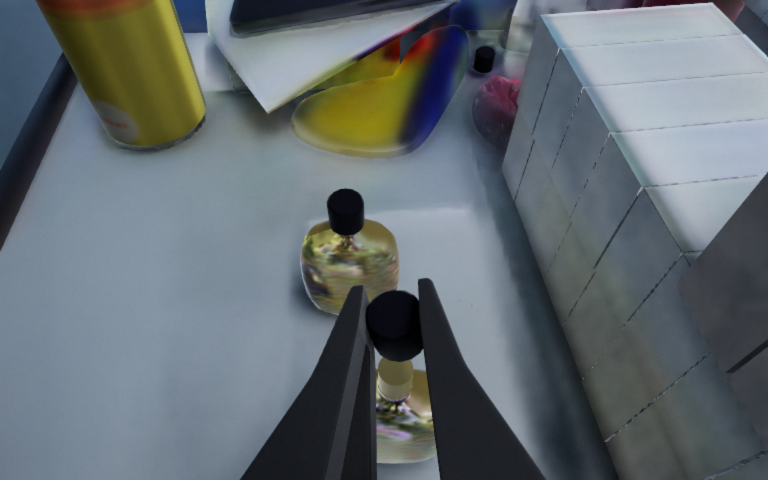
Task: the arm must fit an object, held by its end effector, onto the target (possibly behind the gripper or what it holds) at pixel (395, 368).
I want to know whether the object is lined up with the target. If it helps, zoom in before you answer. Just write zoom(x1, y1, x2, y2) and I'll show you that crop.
zoom(310, 280, 470, 440)
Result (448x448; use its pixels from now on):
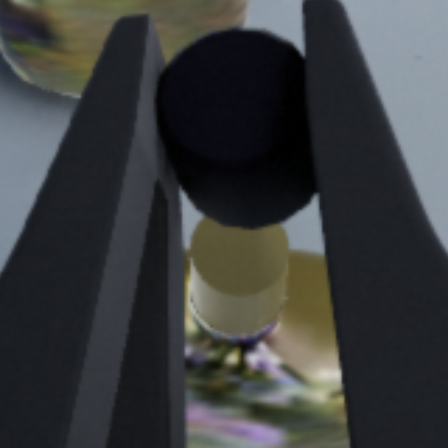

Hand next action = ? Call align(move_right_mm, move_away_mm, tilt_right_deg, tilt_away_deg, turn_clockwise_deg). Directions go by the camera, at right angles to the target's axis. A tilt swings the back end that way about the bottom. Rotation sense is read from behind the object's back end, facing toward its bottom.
align(-0.9, 3.6, 8, 3, 0)

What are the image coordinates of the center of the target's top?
(239, 248)

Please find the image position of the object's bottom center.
(252, 157)

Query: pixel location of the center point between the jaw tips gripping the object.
(235, 38)

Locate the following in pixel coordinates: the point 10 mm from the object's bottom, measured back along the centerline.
(239, 112)

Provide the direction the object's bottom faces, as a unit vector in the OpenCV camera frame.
[0.15, 0.57, 0.81]

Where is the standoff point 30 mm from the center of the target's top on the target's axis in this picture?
(245, 122)

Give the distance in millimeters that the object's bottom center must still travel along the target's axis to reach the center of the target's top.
29.5 mm

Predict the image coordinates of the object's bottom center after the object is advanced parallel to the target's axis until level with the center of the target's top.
(246, 278)
